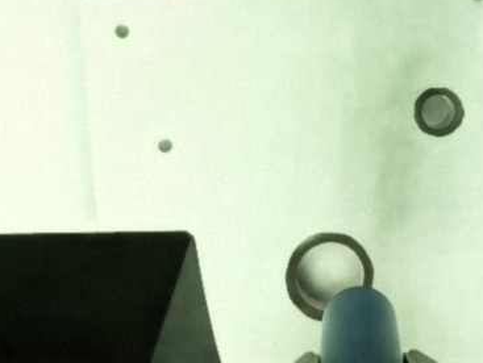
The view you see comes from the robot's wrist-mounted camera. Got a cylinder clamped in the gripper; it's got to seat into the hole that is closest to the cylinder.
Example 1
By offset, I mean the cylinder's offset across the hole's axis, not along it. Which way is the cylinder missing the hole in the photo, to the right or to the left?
It's missing it to the right.

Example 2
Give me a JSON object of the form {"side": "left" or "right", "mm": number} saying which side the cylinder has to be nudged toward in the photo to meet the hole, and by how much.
{"side": "left", "mm": 4.5}

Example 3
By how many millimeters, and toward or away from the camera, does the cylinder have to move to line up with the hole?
2.5 mm toward the camera.

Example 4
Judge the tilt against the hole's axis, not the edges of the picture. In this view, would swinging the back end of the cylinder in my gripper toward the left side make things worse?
Yes

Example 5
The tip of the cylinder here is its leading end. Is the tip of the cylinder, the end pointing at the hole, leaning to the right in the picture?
Yes
